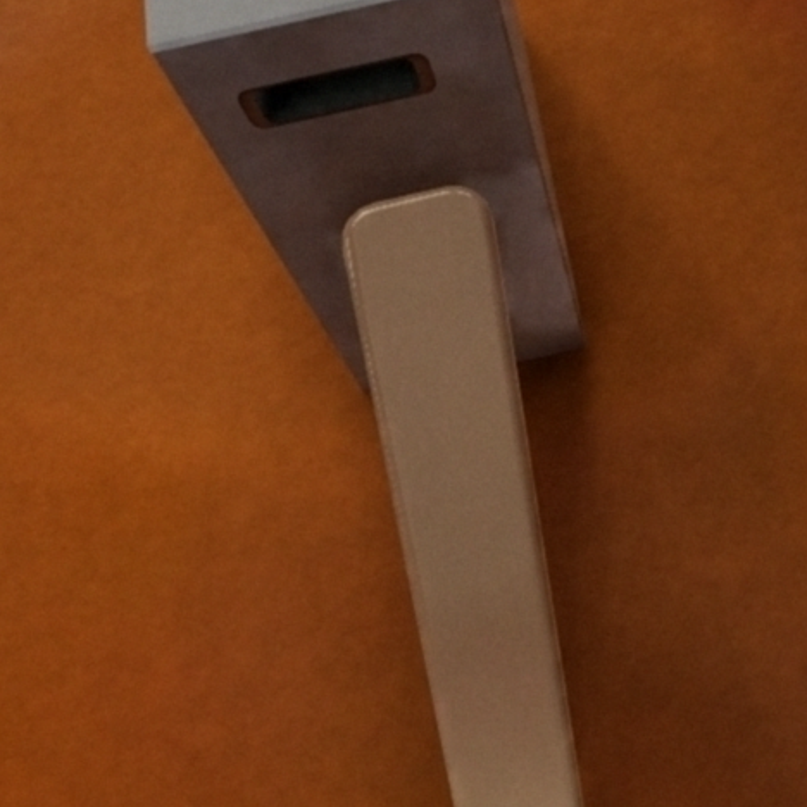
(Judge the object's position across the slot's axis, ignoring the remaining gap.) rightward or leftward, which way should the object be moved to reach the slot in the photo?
leftward
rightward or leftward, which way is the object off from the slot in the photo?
rightward
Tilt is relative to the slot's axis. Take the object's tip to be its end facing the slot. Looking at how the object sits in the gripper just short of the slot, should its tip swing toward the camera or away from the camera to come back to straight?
Its tip should swing 3.4° away from the camera.
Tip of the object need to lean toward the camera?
No
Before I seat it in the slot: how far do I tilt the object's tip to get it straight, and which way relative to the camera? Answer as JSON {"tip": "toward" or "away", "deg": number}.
{"tip": "away", "deg": 3.4}
